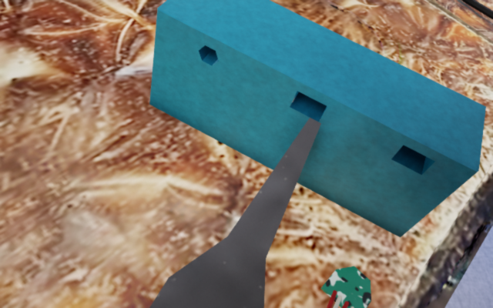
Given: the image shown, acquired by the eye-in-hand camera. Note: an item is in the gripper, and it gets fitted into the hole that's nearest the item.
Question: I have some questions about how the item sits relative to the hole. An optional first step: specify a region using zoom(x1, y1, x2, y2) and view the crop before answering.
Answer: zoom(290, 60, 400, 170)
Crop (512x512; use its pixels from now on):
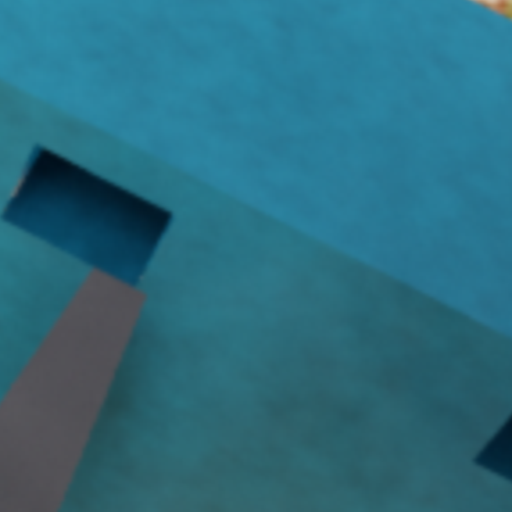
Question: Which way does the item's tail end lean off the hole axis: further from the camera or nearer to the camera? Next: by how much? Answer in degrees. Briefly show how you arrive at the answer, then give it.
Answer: Leading end at (108, 303)
10 mm back along its center line: (53, 405)
If it were straight, that would be at (59, 399)
The difference has a component of 9.4 px further from the camera
At about 10.5 px/mm, that's 9.4 / 10.5 = 0.9 mm
Its tail end leans asin(0.9 / 10) = 5° that way, so its leading end points nearer to the camera
Final answer: Further, 5°
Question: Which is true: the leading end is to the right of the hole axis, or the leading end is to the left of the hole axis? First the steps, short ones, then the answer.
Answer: Leading end at (108, 303), hole at (86, 217)
Gap along the axis ≈ 7.0 mm
Pushed straight in, it lands at (140, 242)
Its miss has a component of 59.5 px to the right
Scale that way ≈ 14.24 px/mm
Offset = 59.5 / 14.24 = 4.2 mm
Final answer: Right
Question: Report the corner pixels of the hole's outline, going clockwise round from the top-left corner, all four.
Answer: (35, 143), (176, 215), (135, 287), (0, 218)
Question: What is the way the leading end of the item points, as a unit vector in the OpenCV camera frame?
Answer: [0.45, -0.71, 0.55]
